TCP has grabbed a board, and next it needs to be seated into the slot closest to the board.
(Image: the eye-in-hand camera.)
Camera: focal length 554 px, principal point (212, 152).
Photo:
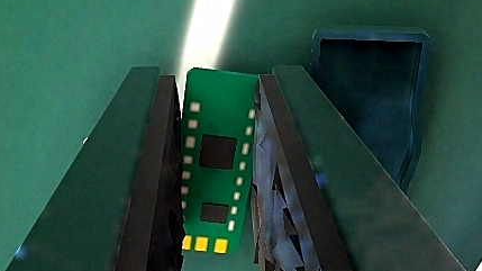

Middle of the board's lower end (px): (214, 165)
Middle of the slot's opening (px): (358, 147)
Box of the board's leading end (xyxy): [166, 65, 270, 249]
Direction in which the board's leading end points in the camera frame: [-0.02, -0.46, 0.89]
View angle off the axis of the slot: 24.8°
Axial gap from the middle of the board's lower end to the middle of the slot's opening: 4.7 mm
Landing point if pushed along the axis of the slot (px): (219, 151)

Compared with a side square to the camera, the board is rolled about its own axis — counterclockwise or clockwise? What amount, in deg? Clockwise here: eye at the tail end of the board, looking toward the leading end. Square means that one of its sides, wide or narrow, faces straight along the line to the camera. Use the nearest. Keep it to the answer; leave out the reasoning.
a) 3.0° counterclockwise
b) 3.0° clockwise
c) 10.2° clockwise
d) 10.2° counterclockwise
c

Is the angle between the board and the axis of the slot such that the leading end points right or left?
Left

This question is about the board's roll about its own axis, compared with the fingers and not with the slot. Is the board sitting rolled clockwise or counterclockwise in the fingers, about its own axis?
Clockwise

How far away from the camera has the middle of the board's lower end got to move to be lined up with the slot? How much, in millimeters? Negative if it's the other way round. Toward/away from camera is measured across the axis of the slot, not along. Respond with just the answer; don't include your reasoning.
-4.2

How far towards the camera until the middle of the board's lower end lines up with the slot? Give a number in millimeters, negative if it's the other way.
4.2

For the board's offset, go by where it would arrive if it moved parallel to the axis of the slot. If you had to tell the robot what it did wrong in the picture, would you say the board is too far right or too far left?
I'd say it's too far left.

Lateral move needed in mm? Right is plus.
19.9 mm
